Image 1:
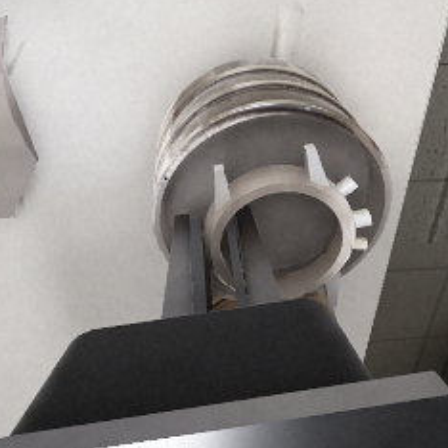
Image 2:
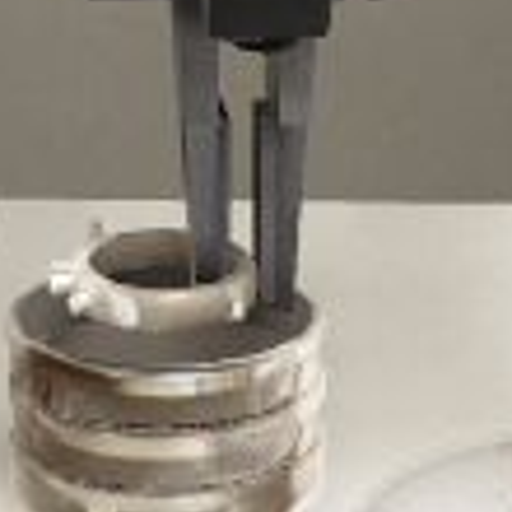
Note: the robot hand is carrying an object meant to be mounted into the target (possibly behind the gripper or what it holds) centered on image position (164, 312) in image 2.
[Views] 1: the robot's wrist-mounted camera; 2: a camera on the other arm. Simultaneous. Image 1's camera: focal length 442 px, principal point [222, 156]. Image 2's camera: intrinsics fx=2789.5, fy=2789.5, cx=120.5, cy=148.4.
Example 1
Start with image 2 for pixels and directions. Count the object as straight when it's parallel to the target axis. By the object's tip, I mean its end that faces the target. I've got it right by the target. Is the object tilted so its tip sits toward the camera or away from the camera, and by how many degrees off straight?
Tip away from the camera, 3°
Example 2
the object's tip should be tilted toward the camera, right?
yes
